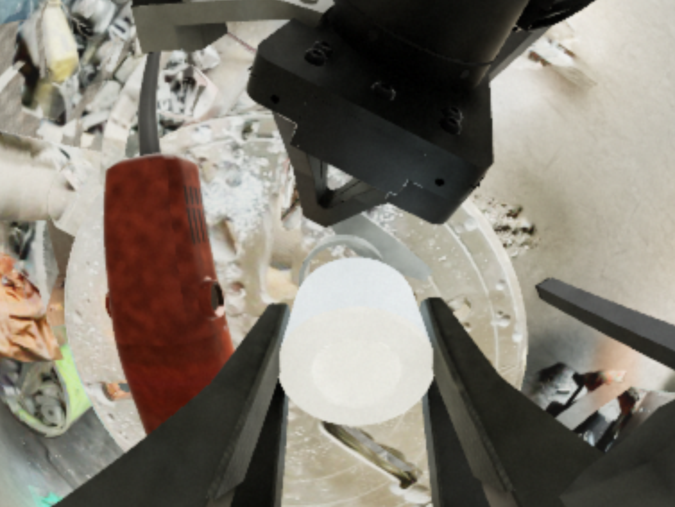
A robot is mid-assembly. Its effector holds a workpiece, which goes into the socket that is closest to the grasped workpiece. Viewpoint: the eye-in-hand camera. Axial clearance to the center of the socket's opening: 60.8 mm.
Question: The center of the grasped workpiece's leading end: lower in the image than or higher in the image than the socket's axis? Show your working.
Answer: Leading end at [354, 309], socket at [343, 283]
Gap along the axis ≈ 60.8 mm
Pushed straight in, it lands at [355, 270]
Its miss has a component of 13.6 px up in the image
Scale that way ≈ 2.19 px/mm
Offset = 13.6 / 2.19 = 6.2 mm
Final answer: higher
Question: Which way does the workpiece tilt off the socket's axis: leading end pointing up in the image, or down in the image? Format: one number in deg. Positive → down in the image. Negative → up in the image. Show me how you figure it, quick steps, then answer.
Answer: Leading end at [354, 309]
30 mm back along its center line: [356, 369]
If it were straight, that would be at [353, 347]
The difference has a component of 23.0 px down in the image
At about 3.94 px/mm, that's 23.0 / 3.94 = 5.8 mm
Its back end leans asin(5.8 / 30) = 11° that way, so its leading end points up in the image
Final answer: -11
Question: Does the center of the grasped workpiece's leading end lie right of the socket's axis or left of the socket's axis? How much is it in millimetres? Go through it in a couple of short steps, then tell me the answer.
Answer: Leading end at [354, 309], socket at [343, 283]
Gap along the axis ≈ 60.8 mm
Pushed straight in, it lands at [355, 270]
Its miss has a component of 12.9 px right
Scale that way ≈ 2.3 px/mm
Offset = 12.9 / 2.3 = 5.6 mm
Final answer: right, 5.6 mm
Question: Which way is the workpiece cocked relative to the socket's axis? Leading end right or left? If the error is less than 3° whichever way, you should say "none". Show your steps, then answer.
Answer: Leading end at [354, 309]
30 mm back along its center line: [356, 369]
If it were straight, that would be at [353, 347]
The difference has a component of 2.7 px right
At about 4.6 px/mm, that's 2.7 / 4.6 = 0.6 mm
Its back end leans asin(0.6 / 30) = 1° that way, so its leading end points left
Final answer: none
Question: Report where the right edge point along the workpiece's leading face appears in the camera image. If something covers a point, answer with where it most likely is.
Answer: [414, 307]
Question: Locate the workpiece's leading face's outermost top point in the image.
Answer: [355, 255]
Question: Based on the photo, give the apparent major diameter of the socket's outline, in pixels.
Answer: 80 px
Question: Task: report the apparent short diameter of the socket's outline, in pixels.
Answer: 75 px
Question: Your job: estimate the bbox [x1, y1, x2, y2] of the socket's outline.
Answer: [303, 244, 383, 320]
